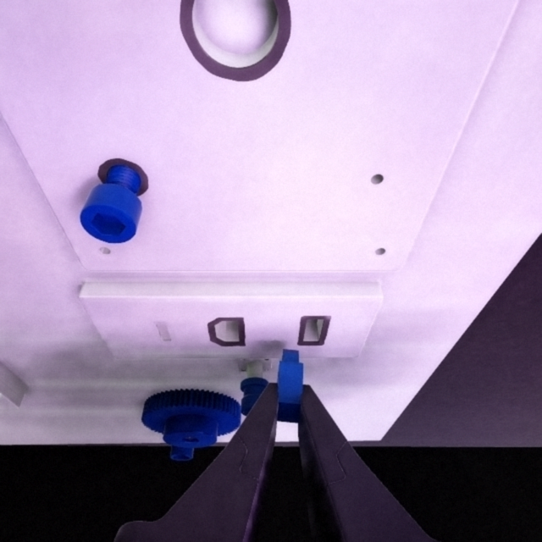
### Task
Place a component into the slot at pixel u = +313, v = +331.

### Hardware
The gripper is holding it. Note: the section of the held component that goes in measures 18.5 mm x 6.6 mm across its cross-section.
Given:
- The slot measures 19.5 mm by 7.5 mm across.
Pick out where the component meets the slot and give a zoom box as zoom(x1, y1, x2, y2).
zoom(200, 280, 380, 460)
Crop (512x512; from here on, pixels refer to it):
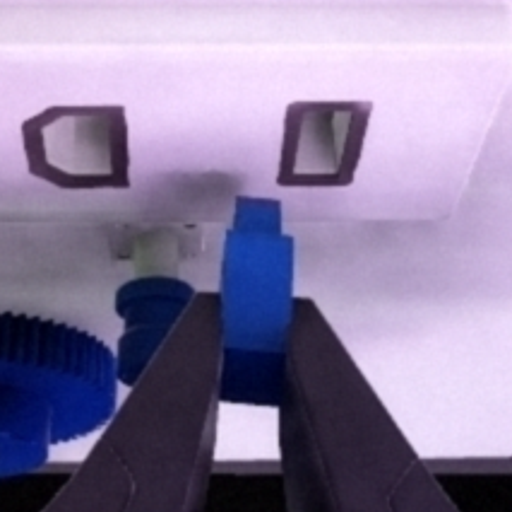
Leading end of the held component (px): (251, 246)
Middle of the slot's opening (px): (322, 146)
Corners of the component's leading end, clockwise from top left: (236, 195), (280, 199), (266, 295), (224, 291)
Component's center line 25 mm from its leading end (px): (251, 372)
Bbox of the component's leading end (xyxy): [224, 195, 280, 295]
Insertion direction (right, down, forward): [-0.02, -0.77, 0.64]
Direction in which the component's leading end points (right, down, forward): [0.04, -0.44, 0.90]
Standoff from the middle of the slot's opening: 11.1 mm
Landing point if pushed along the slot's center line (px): (248, 181)
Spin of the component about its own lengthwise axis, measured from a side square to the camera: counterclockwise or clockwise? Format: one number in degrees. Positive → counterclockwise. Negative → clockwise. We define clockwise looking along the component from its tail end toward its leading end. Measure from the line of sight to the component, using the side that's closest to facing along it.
-6
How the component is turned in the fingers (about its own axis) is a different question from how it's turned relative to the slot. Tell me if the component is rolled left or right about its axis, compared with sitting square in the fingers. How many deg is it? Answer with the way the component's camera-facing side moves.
Right, 3°
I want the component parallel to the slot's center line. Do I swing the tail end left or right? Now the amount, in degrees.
Right, 1°
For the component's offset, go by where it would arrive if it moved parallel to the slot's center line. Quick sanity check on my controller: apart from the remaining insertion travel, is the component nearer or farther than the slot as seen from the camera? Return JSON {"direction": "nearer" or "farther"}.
{"direction": "farther"}
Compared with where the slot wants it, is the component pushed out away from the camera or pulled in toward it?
Pushed out
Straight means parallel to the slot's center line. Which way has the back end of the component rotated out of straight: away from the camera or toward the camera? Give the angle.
Toward the camera, 24°
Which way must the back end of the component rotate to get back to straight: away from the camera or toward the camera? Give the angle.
Away from the camera, 24°
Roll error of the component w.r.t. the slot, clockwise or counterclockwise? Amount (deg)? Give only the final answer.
Clockwise, 3°
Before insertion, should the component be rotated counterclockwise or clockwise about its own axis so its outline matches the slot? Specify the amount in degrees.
Counterclockwise, 3°
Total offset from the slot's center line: 15.0 mm
